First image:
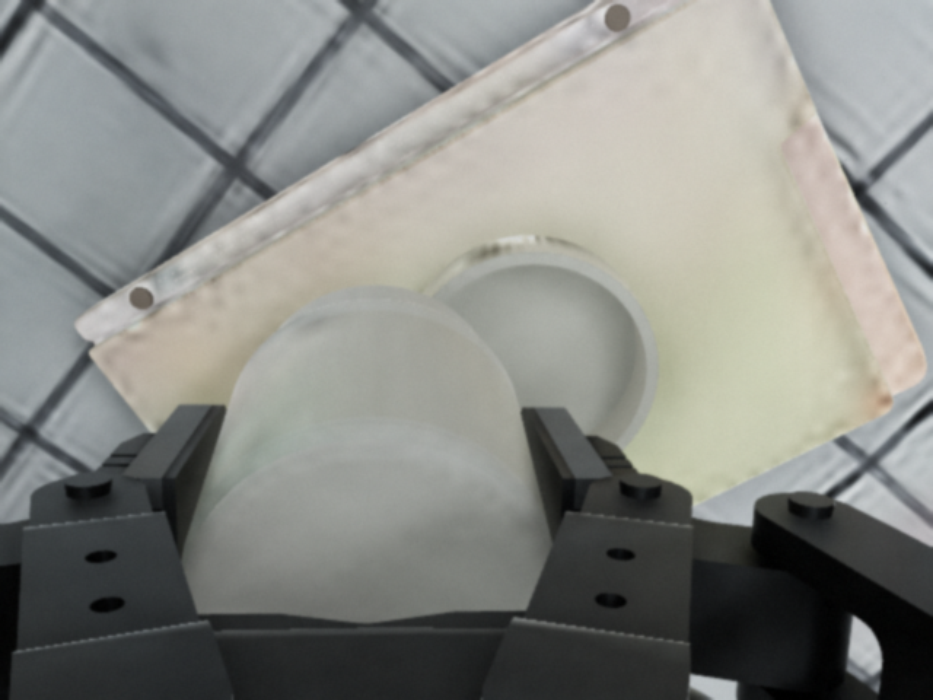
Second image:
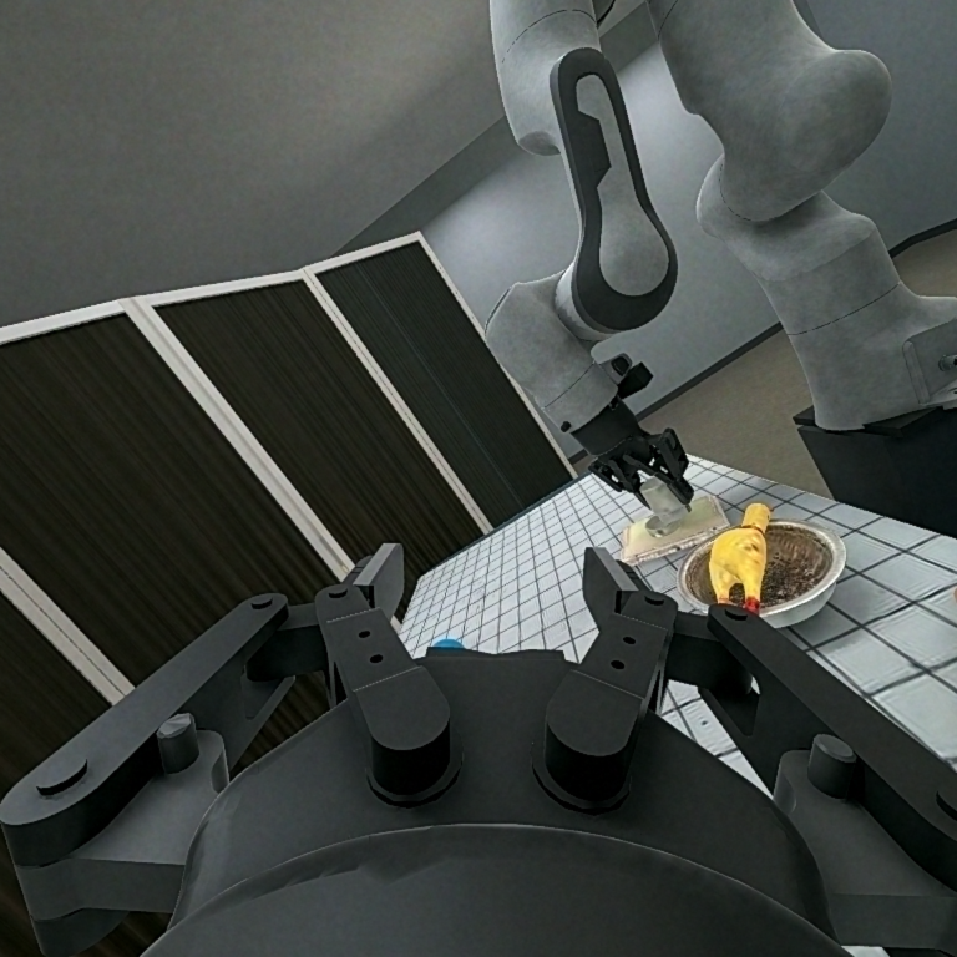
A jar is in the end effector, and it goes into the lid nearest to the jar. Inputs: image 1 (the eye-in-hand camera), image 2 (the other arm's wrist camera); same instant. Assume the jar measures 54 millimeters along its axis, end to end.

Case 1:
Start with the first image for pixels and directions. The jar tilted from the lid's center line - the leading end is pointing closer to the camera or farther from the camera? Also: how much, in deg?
closer, 5 degrees

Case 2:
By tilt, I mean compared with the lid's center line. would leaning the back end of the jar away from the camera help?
no

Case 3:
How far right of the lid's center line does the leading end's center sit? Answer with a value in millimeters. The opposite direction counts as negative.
-27.5

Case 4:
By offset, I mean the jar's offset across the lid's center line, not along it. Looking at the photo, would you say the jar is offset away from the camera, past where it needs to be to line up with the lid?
Yes

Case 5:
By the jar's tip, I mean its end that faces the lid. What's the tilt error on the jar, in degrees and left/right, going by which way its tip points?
4° left

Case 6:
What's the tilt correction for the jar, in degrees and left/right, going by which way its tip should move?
4° right
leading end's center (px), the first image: (376, 395)
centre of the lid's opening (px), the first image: (530, 376)
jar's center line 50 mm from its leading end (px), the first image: (371, 580)
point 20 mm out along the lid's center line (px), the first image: (539, 422)
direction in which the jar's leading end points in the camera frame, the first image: [-0.07, -0.43, 0.90]
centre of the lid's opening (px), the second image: (660, 520)
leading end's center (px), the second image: (676, 514)
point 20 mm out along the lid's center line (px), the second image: (653, 509)
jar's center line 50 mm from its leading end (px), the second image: (657, 483)
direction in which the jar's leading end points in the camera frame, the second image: [0.54, 0.84, 0.05]
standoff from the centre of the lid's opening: 7.5 mm
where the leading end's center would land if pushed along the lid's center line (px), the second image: (678, 518)
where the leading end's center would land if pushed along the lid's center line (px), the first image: (380, 379)
